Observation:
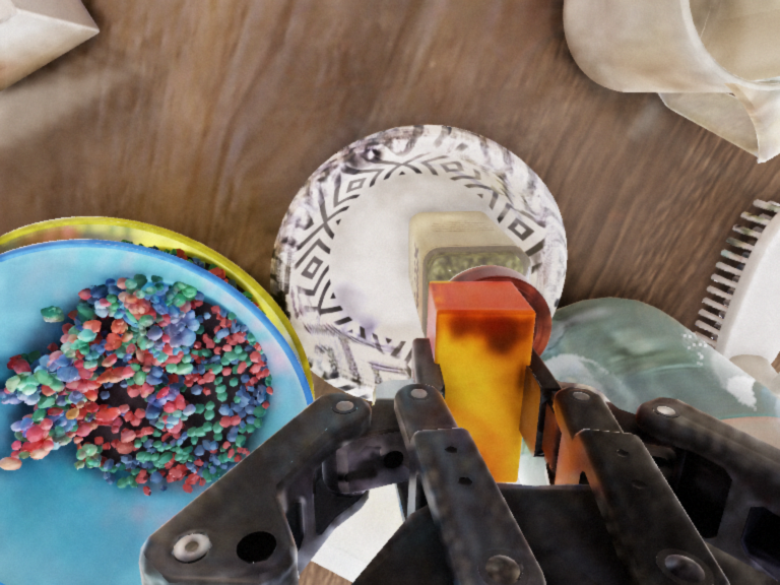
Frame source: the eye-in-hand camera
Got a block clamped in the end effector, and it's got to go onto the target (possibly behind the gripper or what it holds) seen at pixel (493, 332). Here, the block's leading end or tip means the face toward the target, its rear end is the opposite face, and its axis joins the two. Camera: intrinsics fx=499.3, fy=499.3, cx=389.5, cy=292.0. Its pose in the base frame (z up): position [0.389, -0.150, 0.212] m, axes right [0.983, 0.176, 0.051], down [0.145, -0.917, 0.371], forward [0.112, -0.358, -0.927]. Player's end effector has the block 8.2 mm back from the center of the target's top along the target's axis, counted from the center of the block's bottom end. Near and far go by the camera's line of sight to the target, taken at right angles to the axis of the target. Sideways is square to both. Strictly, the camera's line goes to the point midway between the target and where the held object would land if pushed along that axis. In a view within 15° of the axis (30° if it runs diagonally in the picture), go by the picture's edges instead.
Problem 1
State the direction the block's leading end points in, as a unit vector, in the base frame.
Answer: [0.05, -0.05, -1.00]
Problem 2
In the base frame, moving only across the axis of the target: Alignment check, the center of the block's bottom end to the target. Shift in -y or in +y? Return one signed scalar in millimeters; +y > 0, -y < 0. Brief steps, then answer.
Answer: Move right ≈ 13.4 mm, along [0.81, 0.58, 0.00]
Move away from the camera ≈ -0.9 mm, along [0.58, -0.81, 0.00]
y: 13.4 × 0.58 + -0.9 × -0.81 = 8.5 mm
=> +8.5
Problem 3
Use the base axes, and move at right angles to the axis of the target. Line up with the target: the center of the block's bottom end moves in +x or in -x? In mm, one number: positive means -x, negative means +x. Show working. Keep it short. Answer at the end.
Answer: Move right ≈ 13.4 mm, along [0.81, 0.58, 0.00]
Move away from the camera ≈ -0.9 mm, along [0.58, -0.81, 0.00]
x: 13.4 × 0.81 + -0.9 × 0.58 = 10.3 mm
=> -10.3
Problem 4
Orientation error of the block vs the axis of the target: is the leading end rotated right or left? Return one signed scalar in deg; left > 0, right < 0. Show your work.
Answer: Leading end at (465, 359)
20 mm back along its center line: (474, 387)
If it were straight, that would be at (477, 390)
The difference has a component of 1.0 px left
At about 3.14 px/mm, that's 1.0 / 3.14 = 0.3 mm
Its rear end leans asin(0.3 / 20) = 1° that way, so its leading end points right
=> -1
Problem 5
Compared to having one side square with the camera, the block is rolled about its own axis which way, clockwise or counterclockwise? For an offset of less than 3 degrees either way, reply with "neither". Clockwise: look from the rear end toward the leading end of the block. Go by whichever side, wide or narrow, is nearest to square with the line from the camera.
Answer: Clockwise
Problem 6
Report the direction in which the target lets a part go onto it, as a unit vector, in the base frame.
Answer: [0.00, 0.00, -1.00]
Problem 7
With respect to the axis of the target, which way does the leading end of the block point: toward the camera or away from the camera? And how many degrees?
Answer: Away, 4 degrees
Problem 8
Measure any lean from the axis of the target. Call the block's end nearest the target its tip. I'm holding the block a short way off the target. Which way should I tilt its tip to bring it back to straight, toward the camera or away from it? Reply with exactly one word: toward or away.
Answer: toward
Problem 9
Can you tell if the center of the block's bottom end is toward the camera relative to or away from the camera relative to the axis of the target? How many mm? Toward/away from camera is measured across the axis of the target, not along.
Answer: Away, 0.9 mm
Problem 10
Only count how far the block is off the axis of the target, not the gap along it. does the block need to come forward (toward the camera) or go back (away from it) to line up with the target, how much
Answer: forward, 0.9 mm
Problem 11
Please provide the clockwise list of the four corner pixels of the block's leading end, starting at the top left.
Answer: (428, 280), (512, 280), (498, 430), (423, 430)
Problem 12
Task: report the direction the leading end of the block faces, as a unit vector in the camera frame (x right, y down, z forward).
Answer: [-0.01, -0.32, 0.95]
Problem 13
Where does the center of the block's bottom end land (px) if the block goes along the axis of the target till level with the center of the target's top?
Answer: (461, 348)
